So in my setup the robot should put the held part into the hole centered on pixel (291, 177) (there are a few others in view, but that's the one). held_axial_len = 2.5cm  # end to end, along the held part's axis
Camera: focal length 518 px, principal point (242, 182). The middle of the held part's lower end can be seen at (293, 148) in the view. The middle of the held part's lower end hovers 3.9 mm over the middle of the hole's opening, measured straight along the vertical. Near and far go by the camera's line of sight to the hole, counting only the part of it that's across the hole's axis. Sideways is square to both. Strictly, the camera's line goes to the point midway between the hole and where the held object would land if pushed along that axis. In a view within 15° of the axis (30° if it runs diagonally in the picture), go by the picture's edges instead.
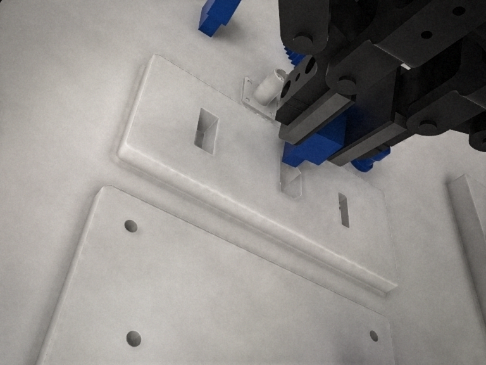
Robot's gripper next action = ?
Swing the held part's tail end 16° further from the camera, pivoting on its leading end. Move the held part 7.9 mm toward the bottom of the picture and 9.0 mm nearer to the camera. Then push it straight in.
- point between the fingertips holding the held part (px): (323, 122)
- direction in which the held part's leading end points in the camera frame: [-0.44, 0.39, 0.81]
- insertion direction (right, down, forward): [-0.58, 0.53, 0.62]
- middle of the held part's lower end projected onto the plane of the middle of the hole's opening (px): (287, 153)
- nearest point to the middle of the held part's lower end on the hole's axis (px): (297, 172)
